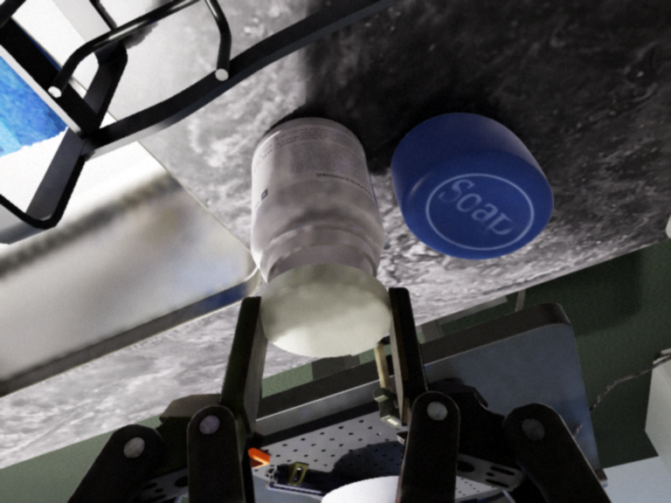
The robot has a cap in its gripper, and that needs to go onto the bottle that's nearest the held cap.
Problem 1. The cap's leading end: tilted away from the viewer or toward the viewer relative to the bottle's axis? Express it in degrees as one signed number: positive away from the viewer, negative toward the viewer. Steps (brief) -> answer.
If it were straight, the cap would be seen about 55° from end-on
It's seen about 54° from end-on
Its tail end leans 55 - 54 = 1° toward the viewer, so its leading end points away from the viewer
So: 1

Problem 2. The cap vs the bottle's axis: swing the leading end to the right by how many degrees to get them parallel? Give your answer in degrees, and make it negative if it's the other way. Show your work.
Leading end at (325, 305)
10 mm back along its center line: (325, 330)
If it were straight, that would be at (328, 330)
The difference has a component of 2.6 px to the left
At about 3.13 px/mm, that's 2.6 / 3.13 = 0.8 mm
Its tail end leans asin(0.8 / 10) = 5° that way, so its leading end points to the right
So: -5

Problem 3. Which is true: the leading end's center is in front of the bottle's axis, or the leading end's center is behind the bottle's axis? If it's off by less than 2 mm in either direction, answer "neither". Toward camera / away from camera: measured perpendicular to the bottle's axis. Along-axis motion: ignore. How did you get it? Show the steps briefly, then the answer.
Leading end at (325, 305), bottle at (322, 279)
Gap along the axis ≈ 7.4 mm
Pushed straight on, it lands at (323, 287)
Its miss has a component of 8.1 px away from the viewer
Scale that way ≈ 1.8 px/mm
Offset = 8.1 / 1.8 = 4.5 mm
So: behind

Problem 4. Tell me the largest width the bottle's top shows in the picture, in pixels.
111 px

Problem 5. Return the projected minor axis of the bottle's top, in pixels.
68 px

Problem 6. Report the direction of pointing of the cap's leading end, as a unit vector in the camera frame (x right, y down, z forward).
[-0.02, -0.74, 0.68]

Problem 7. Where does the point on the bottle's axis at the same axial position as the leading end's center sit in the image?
(324, 297)
